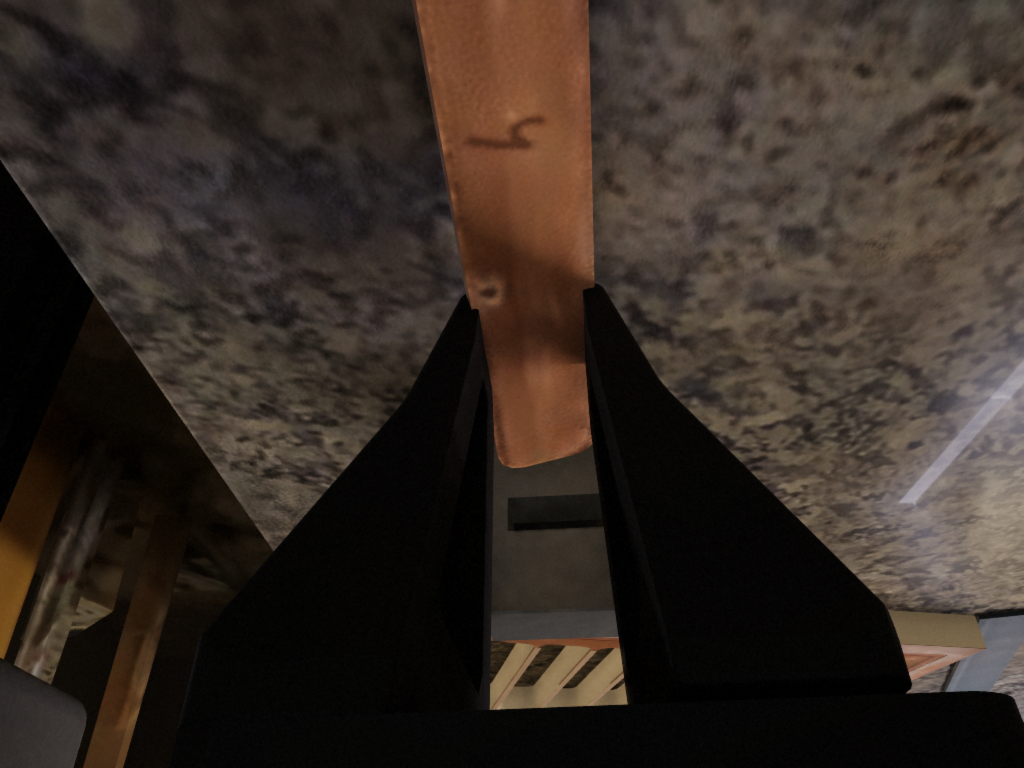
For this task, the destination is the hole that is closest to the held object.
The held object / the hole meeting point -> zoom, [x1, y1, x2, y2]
[290, 140, 730, 580]
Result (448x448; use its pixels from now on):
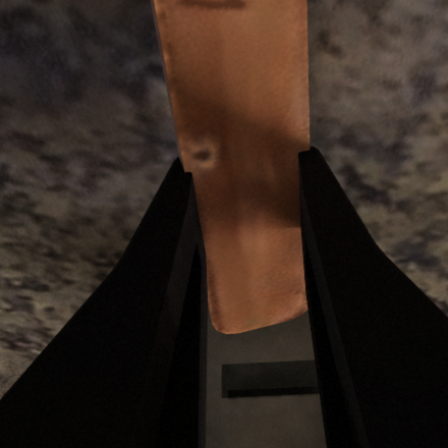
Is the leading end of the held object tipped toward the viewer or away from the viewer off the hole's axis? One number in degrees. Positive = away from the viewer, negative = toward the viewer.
-7
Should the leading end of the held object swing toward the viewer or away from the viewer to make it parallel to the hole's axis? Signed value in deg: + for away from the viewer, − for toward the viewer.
7
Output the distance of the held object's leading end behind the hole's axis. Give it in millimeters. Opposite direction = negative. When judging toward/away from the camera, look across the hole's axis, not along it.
-0.4
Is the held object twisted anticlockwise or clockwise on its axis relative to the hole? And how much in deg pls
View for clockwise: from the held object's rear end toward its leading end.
14° anticlockwise
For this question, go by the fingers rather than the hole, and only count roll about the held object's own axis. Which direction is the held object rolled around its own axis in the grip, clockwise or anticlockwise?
anticlockwise
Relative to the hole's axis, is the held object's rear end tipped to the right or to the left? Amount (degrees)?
1° right
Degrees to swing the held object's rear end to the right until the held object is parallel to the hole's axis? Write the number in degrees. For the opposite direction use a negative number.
-1
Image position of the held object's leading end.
[260, 315]
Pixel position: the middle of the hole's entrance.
[270, 378]
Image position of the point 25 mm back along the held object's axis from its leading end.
[251, 230]
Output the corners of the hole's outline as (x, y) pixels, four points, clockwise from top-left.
[221, 364], [318, 359], [321, 393], [221, 398]
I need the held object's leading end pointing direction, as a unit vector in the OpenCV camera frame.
[0.10, 0.67, 0.73]
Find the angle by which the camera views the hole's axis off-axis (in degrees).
26
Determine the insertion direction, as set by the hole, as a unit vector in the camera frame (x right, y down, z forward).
[0.10, 0.57, 0.81]
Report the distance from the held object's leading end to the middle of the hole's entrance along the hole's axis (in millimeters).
30.7
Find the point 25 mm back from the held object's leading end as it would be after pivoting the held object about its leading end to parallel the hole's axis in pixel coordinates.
[251, 244]
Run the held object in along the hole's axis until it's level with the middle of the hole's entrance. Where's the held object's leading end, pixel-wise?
[269, 380]
